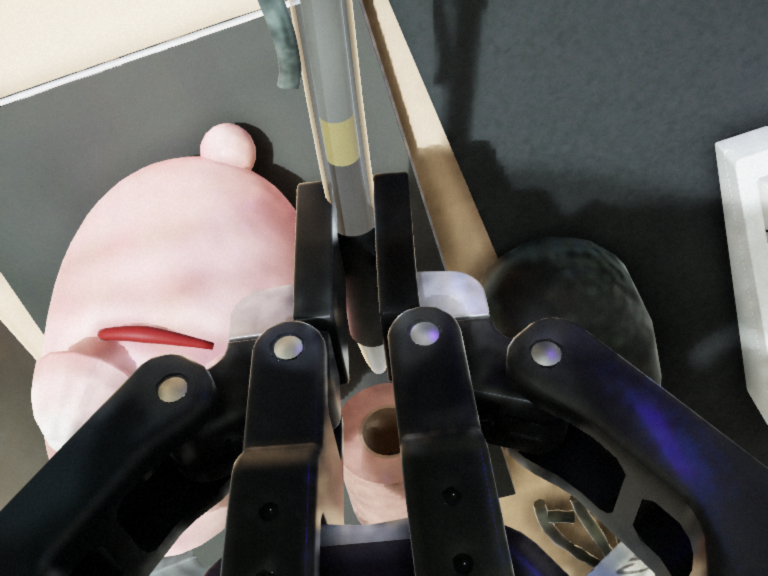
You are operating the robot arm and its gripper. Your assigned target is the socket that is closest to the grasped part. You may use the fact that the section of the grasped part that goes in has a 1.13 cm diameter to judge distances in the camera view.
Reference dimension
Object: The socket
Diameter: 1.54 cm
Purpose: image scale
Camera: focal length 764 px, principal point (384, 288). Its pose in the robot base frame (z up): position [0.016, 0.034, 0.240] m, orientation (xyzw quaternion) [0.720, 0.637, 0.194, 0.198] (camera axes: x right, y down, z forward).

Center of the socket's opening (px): (388, 431)
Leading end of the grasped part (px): (378, 368)
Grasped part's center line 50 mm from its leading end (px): (359, 236)
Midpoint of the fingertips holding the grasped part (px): (356, 210)
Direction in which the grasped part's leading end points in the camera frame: [0.08, 0.63, 0.77]

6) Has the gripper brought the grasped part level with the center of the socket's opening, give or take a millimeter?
No
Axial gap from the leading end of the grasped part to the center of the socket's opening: 3.08 cm
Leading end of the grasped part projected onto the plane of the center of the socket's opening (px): (390, 426)

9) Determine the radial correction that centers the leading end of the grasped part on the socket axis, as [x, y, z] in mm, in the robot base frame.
[0.5, -0.4, 1.5]

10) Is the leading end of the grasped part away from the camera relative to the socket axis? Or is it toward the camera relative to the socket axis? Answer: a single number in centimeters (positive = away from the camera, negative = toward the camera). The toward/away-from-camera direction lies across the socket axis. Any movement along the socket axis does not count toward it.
+0.15

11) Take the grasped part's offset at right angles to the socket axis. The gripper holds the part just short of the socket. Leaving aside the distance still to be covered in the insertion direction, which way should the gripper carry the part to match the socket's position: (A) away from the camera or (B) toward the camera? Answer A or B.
B

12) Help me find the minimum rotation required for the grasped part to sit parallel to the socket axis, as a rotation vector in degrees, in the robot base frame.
[0, 0, 1]

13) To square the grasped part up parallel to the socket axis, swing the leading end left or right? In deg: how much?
Right, 1.3 deg

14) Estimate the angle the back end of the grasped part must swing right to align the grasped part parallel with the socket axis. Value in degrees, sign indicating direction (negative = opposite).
-1.3

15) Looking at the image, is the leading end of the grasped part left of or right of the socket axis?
Right

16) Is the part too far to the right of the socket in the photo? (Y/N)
Y

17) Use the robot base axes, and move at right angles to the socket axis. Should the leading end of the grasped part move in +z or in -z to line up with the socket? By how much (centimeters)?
+z, 0.15 cm
